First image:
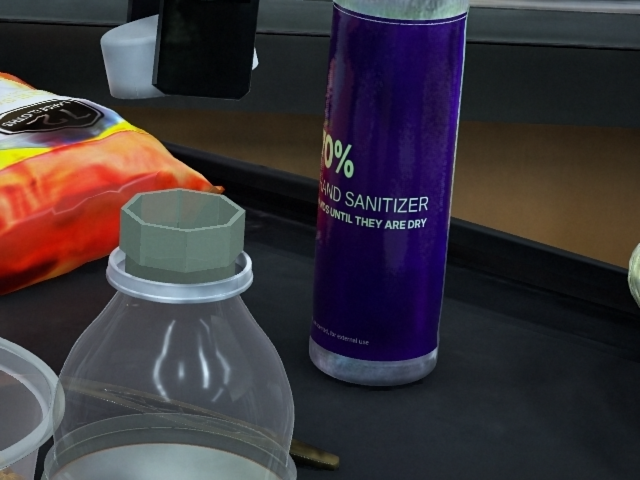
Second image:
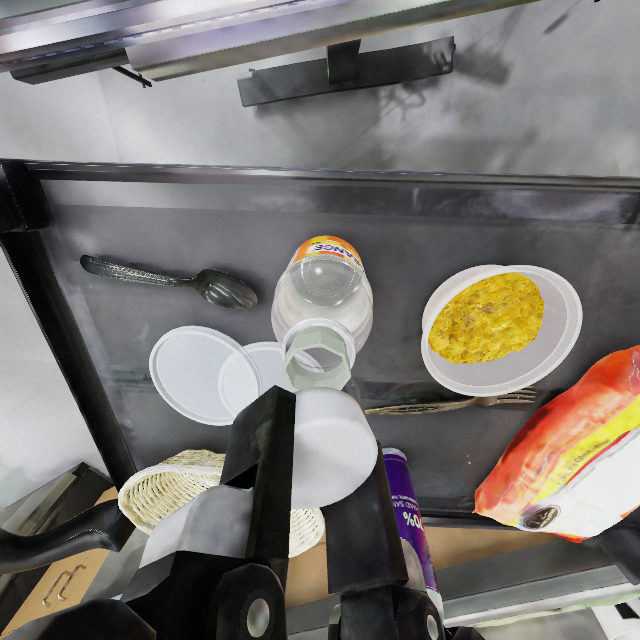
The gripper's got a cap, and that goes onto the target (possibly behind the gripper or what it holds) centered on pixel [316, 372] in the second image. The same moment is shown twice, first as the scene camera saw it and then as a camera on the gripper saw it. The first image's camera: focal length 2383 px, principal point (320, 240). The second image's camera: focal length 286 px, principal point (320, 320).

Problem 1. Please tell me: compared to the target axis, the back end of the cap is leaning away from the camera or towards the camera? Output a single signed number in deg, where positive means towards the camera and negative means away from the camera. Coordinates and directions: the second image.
4
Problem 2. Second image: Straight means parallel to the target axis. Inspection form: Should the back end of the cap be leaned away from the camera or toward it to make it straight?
The back end should be leaned 4° away from the camera.
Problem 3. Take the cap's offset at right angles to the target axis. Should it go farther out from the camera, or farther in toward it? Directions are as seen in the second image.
Farther out from the camera, 1.7 mm.
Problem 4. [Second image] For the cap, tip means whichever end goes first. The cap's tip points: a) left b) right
a
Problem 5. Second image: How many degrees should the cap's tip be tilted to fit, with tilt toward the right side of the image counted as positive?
16°
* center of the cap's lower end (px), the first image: (184, 79)
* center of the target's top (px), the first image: (183, 209)
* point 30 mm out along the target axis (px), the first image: (189, 86)
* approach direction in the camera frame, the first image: [-0.06, 0.93, 0.35]
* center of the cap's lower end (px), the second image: (311, 431)
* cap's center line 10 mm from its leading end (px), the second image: (318, 457)
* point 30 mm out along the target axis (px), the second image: (311, 429)
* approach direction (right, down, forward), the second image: [0.04, -0.46, 0.89]
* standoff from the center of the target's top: 32.1 mm
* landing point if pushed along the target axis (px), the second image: (316, 369)
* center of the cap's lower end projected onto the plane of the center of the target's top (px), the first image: (179, 210)
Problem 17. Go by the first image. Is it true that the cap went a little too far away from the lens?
No
